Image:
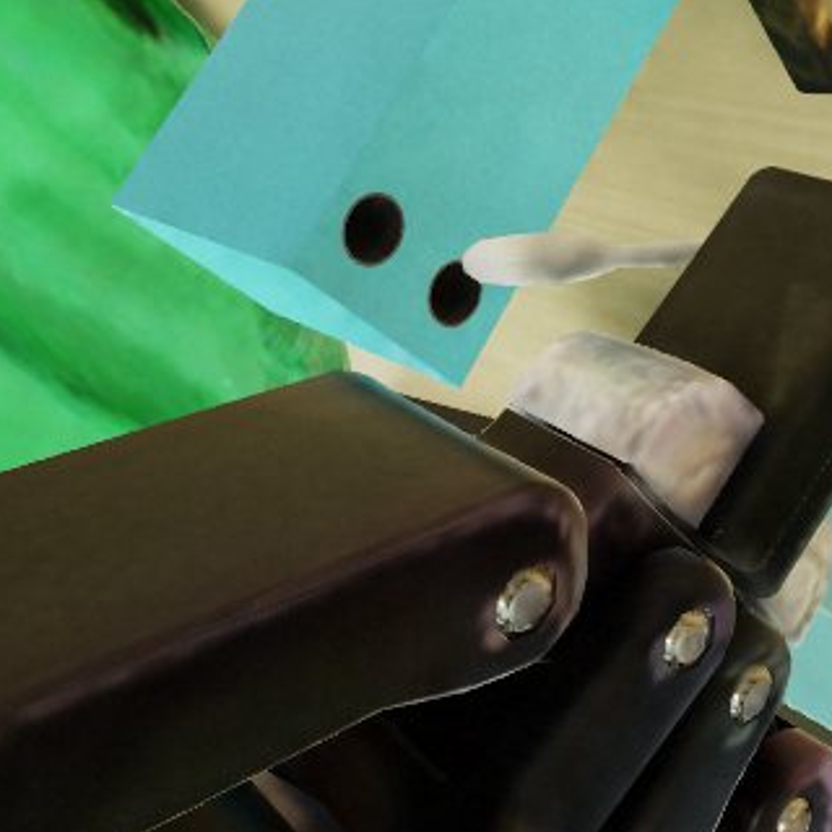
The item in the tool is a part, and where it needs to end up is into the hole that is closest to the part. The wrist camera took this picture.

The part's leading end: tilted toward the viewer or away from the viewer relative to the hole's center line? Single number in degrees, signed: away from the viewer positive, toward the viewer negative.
-6

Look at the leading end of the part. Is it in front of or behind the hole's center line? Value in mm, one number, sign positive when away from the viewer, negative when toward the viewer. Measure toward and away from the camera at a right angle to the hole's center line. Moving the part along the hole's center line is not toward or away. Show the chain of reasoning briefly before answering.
Leading end at (467, 262), hole at (373, 229)
Gap along the axis ≈ 28.0 mm
Pushed straight in, it lands at (339, 223)
Its miss has a component of 34.9 px toward the viewer
Scale that way ≈ 5.82 px/mm
Offset = 34.9 / 5.82 = 6.0 mm
Answer: -6.0

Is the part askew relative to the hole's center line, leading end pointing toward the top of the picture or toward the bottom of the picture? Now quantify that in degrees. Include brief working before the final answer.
Leading end at (467, 262)
30 mm back along its center line: (675, 253)
If it were straight, that would be at (646, 316)
The difference has a component of 69.2 px toward the top of the picture
At about 9.3 px/mm, that's 69.2 / 9.3 = 7.4 mm
Its tail end leans asin(7.4 / 30) = 14° that way, so its leading end points toward the bottom of the picture
Answer: Down, 14 degrees
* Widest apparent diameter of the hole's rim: 69 px
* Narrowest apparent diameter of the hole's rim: 55 px
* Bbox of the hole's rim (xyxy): [344, 195, 401, 263]
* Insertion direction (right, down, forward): [-0.69, -0.17, 0.70]
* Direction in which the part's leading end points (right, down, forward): [-0.80, 0.05, 0.59]
